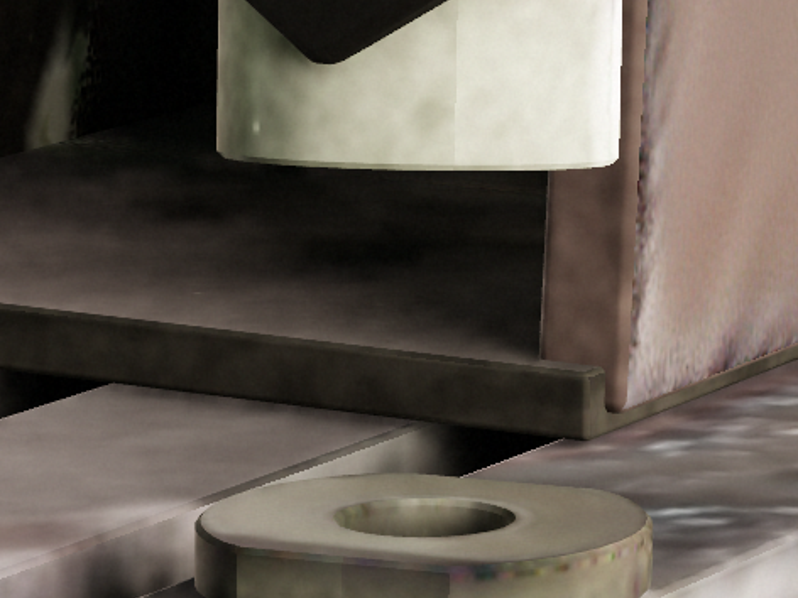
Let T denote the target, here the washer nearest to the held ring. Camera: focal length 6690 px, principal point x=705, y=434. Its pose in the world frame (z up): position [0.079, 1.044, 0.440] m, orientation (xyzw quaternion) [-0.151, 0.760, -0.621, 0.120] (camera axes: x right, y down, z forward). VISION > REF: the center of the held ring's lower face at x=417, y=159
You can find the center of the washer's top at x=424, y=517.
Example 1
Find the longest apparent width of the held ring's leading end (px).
401
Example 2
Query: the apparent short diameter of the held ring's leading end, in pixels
22
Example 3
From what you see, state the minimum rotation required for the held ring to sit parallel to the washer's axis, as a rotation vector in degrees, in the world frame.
[-6, -1, 0]
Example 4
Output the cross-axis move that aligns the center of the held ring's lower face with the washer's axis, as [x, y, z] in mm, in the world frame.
[-0.4, -0.3, 0.0]
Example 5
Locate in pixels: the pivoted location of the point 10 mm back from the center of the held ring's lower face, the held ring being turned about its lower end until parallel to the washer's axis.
x=417, y=60
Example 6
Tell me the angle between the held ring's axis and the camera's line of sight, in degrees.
87
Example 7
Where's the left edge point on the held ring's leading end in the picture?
x=215, y=155
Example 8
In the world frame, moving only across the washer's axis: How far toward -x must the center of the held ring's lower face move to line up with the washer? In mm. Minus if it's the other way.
0
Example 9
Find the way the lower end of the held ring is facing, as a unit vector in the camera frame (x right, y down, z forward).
[-0.02, 1.00, 0.09]
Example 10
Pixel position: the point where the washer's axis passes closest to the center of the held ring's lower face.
x=422, y=159
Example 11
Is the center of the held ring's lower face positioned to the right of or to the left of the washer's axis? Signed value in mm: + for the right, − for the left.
0
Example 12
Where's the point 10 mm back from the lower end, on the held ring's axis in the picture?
x=419, y=59
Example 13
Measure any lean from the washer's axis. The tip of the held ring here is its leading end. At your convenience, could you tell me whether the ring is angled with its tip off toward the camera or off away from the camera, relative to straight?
Toward
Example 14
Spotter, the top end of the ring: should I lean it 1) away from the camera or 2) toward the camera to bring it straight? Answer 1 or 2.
2
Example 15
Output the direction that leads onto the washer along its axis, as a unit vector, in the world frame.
[0.00, 0.00, -1.00]
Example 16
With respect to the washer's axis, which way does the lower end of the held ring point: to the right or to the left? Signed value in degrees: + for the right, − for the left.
-1
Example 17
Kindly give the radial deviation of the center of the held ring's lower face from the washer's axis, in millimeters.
0
